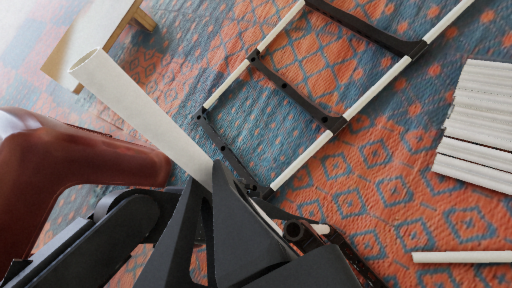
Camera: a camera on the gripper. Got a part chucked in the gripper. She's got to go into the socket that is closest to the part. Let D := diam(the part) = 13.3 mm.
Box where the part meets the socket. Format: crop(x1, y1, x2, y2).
crop(250, 188, 350, 288)
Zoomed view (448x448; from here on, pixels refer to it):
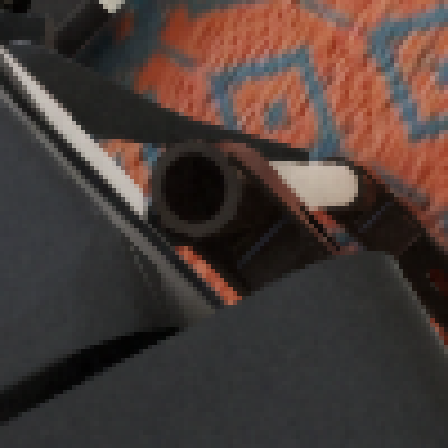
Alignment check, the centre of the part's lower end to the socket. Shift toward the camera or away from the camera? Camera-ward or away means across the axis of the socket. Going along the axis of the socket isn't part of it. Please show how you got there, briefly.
Leading end at [111, 210], socket at [193, 187]
Gap along the axis ≈ 26.1 mm
Pushed straight in, it lands at [155, 208]
Its miss has a component of 40.1 px away from the camera
Scale that way ≈ 4.64 px/mm
Offset = 40.1 / 4.64 = 8.6 mm
Answer: Toward
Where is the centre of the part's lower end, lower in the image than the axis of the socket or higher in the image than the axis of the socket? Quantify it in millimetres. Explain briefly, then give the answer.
Leading end at [111, 210], socket at [193, 187]
Gap along the axis ≈ 26.1 mm
Pushed straight in, it lands at [155, 208]
Its miss has a component of 19.4 px down in the image
Scale that way ≈ 5.14 px/mm
Offset = 19.4 / 5.14 = 3.8 mm
Answer: Lower, 3.8 mm
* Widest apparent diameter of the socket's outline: 70 px
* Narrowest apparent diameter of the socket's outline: 63 px
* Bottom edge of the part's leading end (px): [109, 247]
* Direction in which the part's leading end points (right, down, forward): [0.42, 0.60, 0.68]
